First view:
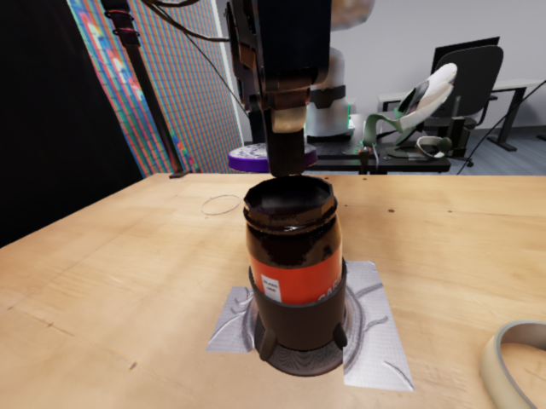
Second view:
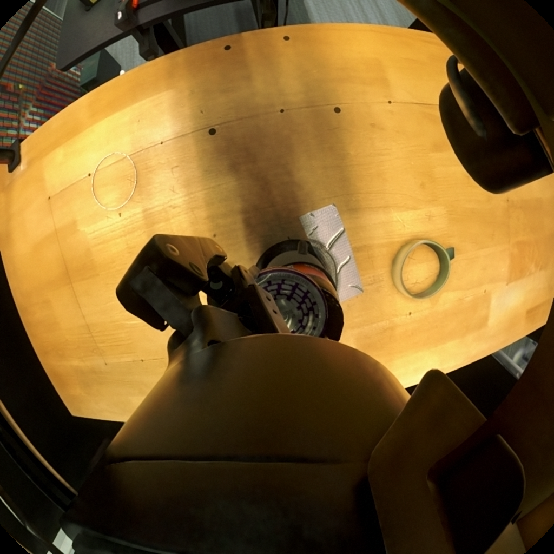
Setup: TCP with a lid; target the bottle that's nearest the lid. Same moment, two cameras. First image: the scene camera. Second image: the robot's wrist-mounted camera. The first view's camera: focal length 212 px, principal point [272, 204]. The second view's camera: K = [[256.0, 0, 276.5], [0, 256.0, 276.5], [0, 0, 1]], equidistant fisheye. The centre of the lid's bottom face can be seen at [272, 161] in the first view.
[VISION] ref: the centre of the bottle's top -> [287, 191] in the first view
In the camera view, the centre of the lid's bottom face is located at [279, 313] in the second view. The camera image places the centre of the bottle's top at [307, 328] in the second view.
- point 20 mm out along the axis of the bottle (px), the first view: [284, 163]
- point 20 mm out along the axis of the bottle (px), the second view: [310, 340]
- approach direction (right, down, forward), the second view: [0.00, -0.27, 0.96]
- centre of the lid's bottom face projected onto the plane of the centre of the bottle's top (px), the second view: [279, 306]
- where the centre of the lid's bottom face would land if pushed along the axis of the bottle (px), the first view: [275, 177]

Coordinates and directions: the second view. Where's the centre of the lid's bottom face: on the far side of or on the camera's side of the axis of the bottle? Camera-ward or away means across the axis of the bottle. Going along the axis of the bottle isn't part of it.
camera's side

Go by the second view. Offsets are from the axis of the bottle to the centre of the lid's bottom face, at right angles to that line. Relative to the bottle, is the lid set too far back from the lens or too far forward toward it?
Too far forward toward the lens, 22.4 mm.

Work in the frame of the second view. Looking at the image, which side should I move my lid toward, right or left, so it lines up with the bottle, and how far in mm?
Right, 18.3 mm

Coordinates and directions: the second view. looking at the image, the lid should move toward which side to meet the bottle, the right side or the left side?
the right side

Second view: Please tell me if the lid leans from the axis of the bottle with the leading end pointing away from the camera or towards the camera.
away

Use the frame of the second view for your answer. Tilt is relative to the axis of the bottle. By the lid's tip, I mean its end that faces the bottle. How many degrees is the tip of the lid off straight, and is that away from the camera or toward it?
6.5°, away from the camera

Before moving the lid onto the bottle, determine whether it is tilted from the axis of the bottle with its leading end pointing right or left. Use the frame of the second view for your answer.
left

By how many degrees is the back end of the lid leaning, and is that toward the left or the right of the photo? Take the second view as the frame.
1.8°, toward the right.
